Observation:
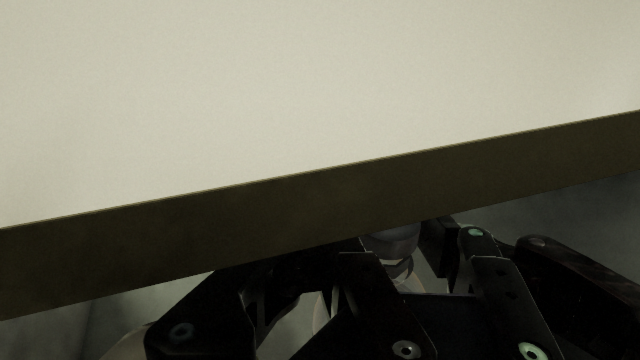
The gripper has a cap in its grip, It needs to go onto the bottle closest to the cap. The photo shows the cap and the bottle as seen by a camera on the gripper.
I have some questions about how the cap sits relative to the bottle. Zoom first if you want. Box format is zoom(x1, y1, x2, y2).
zoom(320, 190, 420, 290)
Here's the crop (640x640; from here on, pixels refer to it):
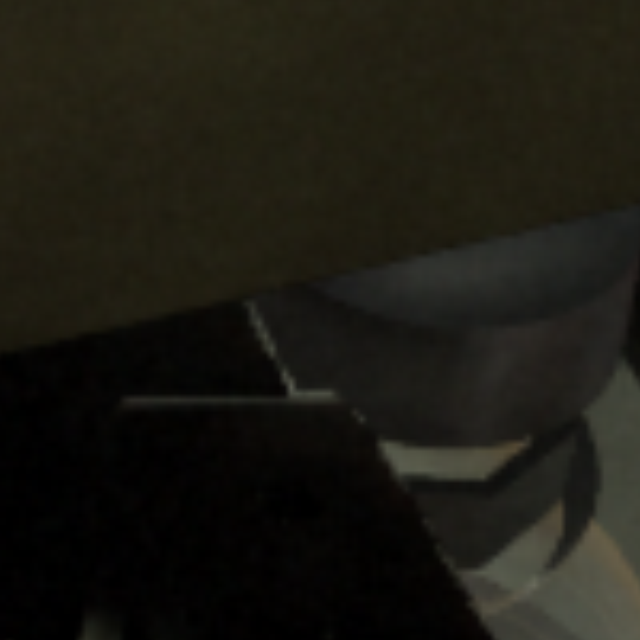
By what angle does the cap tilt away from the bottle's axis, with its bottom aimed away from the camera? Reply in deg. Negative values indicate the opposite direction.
-4
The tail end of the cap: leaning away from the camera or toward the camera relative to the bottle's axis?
Away
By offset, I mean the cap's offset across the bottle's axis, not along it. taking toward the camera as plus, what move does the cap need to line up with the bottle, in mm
+5 mm
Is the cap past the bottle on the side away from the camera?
Yes
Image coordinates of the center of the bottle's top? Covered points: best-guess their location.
[416, 370]
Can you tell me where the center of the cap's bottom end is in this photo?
[421, 305]
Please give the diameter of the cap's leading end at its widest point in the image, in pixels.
404 px
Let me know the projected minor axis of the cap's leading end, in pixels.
268 px
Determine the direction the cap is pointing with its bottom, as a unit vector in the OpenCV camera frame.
[0.00, 0.83, 0.56]
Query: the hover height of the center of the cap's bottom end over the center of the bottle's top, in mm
1 mm
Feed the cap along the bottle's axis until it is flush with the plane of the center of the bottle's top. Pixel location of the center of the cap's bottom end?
[419, 314]
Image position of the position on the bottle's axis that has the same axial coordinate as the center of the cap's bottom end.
[417, 360]
